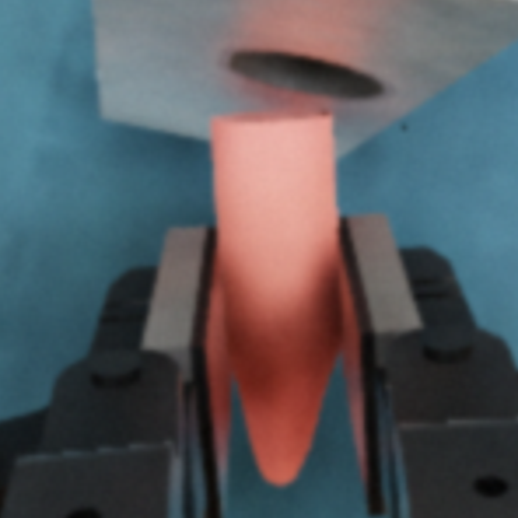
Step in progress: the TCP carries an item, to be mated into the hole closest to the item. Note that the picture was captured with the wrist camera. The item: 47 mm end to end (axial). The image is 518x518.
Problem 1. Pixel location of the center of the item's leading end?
[270, 115]
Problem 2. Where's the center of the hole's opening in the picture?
[304, 75]
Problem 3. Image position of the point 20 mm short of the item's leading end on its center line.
[278, 271]
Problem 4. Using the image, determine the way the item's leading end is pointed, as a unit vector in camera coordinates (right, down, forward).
[-0.05, -0.99, -0.12]
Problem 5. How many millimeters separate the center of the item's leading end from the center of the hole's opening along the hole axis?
3.1 mm
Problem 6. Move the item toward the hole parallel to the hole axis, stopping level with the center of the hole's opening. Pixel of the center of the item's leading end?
[274, 92]
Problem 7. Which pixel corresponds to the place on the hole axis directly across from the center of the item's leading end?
[300, 101]
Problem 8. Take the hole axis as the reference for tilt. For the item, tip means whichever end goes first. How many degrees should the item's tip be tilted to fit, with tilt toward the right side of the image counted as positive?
14°
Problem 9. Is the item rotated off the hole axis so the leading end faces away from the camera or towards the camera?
Towards
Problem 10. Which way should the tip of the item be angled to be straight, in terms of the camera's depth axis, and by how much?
Away from the camera, 16°
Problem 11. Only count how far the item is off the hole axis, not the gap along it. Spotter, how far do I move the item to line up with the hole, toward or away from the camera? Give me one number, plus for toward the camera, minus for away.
+12.8 mm
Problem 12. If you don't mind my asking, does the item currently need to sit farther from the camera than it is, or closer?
closer
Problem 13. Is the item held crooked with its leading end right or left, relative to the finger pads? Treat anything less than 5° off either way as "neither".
neither
